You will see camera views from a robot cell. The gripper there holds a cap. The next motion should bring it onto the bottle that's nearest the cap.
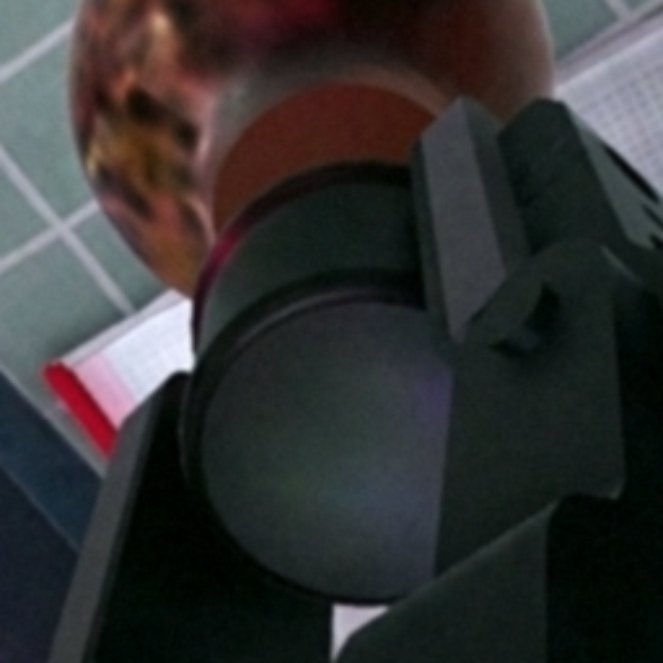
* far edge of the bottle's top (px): (373, 328)

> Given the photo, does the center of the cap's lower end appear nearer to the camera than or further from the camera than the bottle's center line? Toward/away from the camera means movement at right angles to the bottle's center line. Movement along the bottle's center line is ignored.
further
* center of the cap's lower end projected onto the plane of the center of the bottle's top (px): (360, 287)
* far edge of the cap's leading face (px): (405, 474)
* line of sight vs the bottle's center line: 23°
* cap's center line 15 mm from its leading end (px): (368, 412)
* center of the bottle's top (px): (344, 210)
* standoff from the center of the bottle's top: 7.6 mm

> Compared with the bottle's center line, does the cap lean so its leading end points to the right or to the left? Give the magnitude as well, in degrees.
7° right
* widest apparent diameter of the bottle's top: 265 px
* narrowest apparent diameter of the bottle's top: 244 px
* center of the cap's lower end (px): (368, 323)
